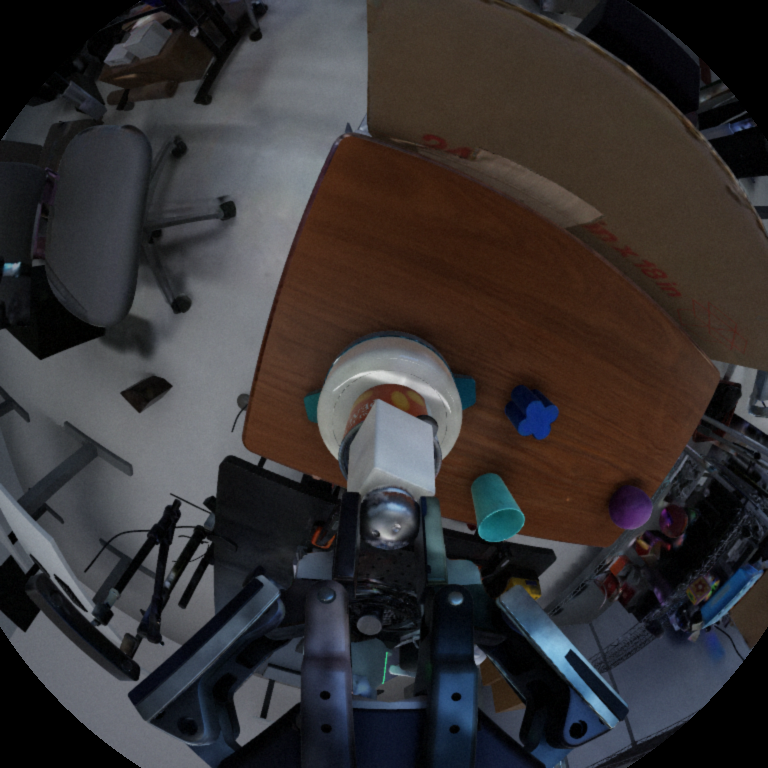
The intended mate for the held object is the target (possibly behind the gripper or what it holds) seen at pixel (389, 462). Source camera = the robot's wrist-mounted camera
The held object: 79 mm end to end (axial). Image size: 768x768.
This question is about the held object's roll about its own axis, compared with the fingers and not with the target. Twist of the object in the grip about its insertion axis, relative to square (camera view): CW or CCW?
CW
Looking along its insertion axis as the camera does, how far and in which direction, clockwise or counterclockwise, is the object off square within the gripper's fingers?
It's 24° clockwise off square in the fingers.
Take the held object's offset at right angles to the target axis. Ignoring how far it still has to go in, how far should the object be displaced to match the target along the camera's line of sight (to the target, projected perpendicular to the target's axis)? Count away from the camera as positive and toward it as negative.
+22 mm
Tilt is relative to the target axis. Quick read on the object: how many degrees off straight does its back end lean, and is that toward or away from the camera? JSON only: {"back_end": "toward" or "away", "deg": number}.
{"back_end": "toward", "deg": 2}
